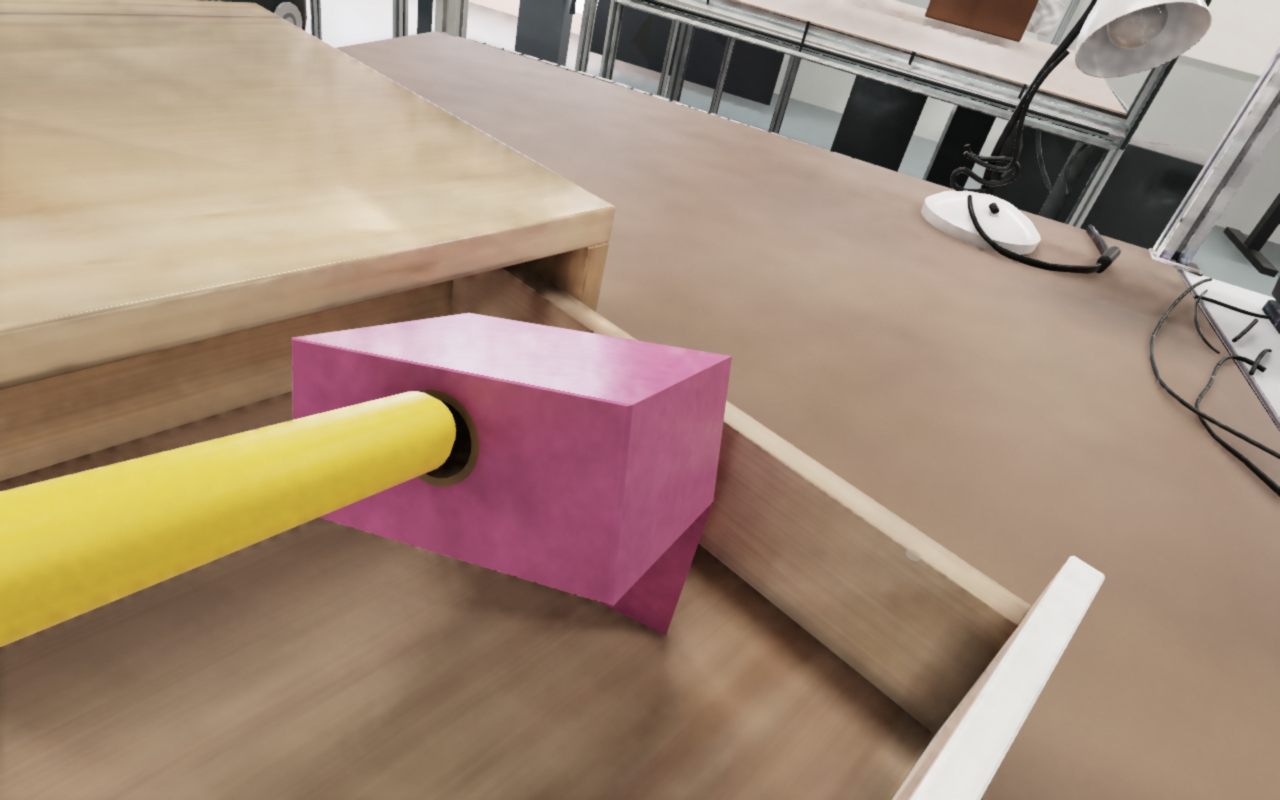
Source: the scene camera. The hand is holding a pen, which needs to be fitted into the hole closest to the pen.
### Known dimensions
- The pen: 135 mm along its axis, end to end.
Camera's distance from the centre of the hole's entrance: 14.8 cm
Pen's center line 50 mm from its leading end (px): x=170, y=512

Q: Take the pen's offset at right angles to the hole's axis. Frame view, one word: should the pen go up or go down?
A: down

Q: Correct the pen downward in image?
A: Yes
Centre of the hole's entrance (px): x=436, y=439

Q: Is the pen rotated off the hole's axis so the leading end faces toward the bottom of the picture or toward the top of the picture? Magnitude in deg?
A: Down, 1°
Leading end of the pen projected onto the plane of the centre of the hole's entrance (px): x=442, y=422
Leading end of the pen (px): x=429, y=427
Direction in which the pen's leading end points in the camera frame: [0.37, -0.17, 0.91]

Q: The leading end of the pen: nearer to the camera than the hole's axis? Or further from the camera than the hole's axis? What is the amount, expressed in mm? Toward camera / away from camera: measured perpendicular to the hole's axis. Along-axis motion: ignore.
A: Nearer, 2.7 mm

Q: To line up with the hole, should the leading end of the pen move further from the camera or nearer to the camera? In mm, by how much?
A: Further, 2.7 mm
